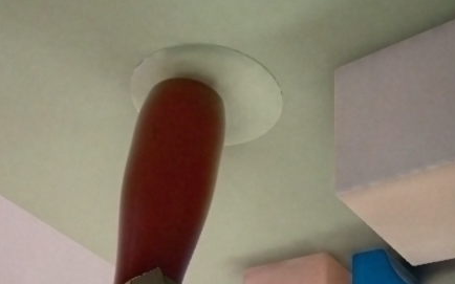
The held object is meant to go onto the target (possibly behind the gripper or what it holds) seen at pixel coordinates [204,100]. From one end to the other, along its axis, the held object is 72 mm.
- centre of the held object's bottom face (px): (186, 103)
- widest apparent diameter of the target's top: 154 px
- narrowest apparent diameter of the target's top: 100 px
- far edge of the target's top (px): (195, 145)
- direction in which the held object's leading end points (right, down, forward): [0.18, -0.74, 0.65]
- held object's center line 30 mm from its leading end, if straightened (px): (162, 224)
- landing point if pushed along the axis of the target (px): (188, 92)
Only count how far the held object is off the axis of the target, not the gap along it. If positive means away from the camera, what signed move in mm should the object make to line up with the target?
+1.8 mm
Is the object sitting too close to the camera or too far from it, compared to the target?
Too close
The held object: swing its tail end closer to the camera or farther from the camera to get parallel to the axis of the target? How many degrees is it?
farther, 1 degree
